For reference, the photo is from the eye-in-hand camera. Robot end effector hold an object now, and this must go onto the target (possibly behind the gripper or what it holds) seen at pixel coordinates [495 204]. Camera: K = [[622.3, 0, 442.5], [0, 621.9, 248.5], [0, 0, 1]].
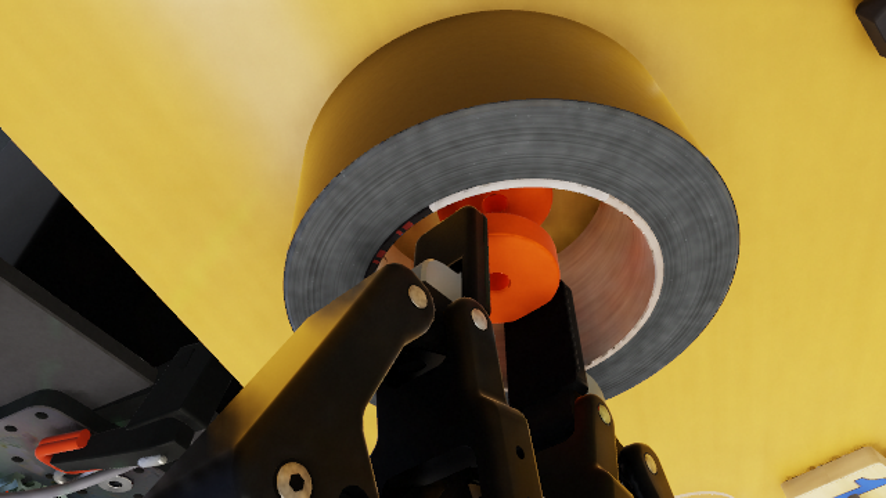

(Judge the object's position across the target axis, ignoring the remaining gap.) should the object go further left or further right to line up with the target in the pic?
further right

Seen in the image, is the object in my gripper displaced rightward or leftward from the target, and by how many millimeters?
Leftward, 3.4 mm

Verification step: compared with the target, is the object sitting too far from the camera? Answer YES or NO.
YES

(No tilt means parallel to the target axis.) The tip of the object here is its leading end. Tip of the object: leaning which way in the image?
Right

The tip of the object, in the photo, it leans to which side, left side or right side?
right

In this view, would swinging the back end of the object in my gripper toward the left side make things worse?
Yes
